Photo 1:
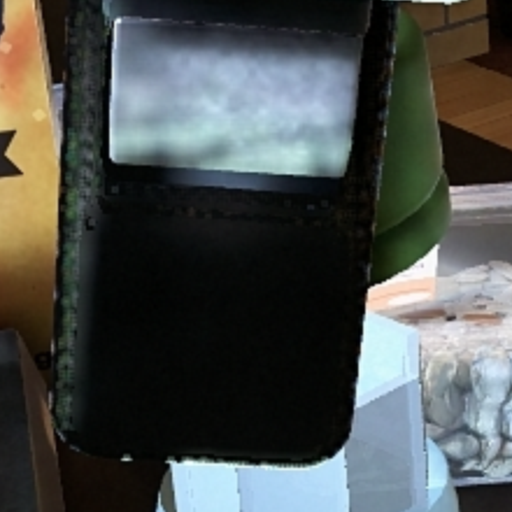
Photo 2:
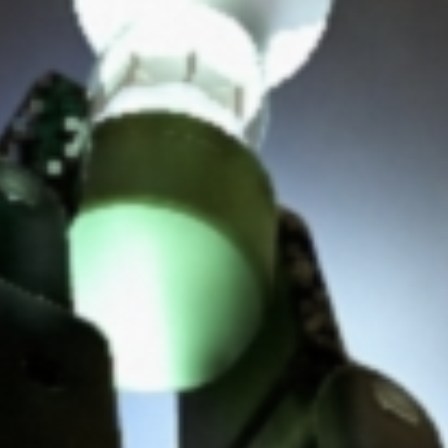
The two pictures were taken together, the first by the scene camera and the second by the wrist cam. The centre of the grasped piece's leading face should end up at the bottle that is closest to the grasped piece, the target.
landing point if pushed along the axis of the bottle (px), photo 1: (294, 362)
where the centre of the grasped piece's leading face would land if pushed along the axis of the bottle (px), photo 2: (170, 161)
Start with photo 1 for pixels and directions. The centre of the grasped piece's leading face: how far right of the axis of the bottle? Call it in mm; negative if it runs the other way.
0.1
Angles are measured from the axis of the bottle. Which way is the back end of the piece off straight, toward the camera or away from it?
Toward the camera, by 1.7°.
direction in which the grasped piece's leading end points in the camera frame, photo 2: [0.05, -0.42, 0.91]
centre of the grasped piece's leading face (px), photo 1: (281, 236)
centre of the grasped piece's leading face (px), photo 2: (161, 208)
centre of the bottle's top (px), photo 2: (166, 159)
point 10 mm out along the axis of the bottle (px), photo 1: (281, 248)
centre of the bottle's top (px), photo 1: (292, 359)
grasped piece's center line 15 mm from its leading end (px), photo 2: (143, 295)
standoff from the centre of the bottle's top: 11.2 mm
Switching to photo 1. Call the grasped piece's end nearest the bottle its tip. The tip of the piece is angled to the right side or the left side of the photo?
It is angled to the right side.
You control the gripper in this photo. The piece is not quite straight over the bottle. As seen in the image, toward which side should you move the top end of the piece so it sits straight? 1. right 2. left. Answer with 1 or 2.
1
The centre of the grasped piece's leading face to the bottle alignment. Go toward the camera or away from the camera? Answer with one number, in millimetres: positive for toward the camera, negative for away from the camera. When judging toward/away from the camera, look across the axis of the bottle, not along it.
-0.5
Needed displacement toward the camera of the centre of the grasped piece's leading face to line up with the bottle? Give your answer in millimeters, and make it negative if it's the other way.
-0.5
